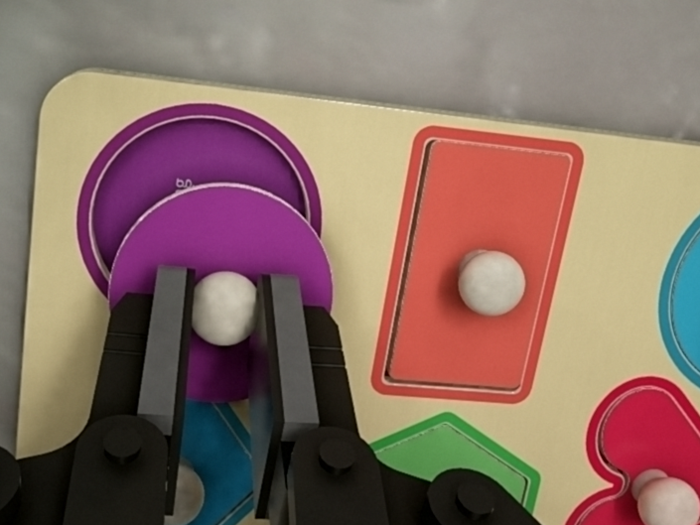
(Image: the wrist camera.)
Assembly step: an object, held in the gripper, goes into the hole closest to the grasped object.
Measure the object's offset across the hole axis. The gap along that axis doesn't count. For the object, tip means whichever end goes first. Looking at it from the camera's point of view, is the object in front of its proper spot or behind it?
behind

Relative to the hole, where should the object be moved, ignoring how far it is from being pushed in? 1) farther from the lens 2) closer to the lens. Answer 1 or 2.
2

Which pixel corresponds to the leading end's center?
(221, 291)

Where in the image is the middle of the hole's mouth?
(201, 224)

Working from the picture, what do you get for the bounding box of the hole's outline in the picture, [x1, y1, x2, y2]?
[91, 117, 306, 322]

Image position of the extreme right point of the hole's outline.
(308, 213)

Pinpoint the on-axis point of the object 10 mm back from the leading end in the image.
(224, 306)

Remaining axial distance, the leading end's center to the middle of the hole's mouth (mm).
10 mm

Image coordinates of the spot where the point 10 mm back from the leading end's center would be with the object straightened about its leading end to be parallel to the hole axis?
(224, 312)

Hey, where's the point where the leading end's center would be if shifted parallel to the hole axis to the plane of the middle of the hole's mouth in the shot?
(219, 273)
